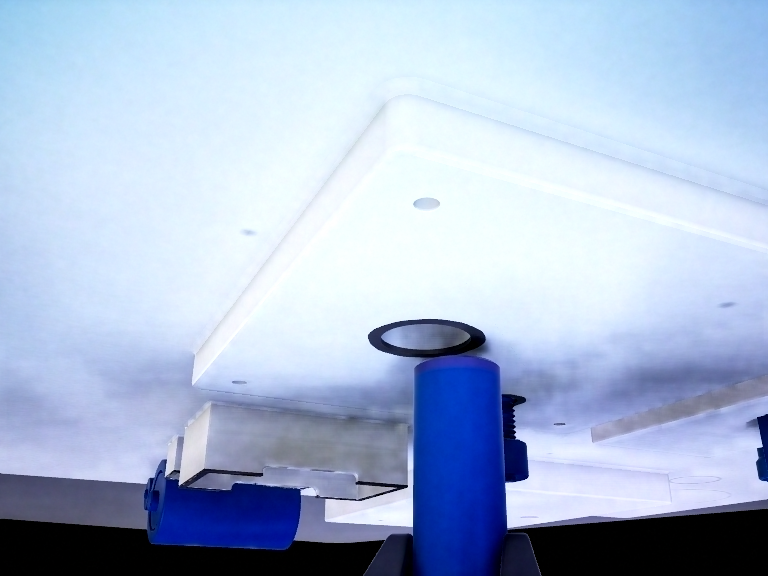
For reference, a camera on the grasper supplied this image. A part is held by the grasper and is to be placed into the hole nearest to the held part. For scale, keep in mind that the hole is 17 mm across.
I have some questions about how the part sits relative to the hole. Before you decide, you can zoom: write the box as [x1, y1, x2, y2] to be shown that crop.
[290, 156, 710, 576]
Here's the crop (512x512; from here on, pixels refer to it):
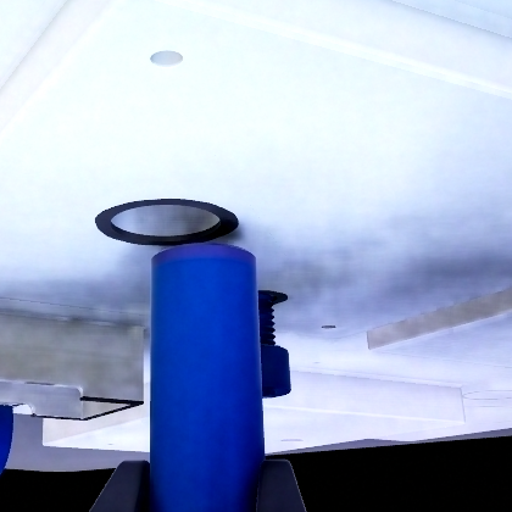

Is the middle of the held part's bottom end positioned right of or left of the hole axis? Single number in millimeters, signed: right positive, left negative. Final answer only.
6

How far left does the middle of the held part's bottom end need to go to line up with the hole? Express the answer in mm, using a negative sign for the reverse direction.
6

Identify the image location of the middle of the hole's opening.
[165, 224]

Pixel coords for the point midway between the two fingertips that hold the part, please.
[219, 468]

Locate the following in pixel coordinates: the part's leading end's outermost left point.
[150, 258]

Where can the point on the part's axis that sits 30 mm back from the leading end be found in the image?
[208, 465]

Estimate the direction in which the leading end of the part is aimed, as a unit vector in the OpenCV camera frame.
[0.01, -0.92, 0.40]

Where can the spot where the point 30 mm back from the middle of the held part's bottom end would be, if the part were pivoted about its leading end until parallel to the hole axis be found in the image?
[209, 465]

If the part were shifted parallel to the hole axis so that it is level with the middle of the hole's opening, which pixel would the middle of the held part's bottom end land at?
[202, 223]

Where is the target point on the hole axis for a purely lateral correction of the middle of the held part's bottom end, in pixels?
[165, 258]
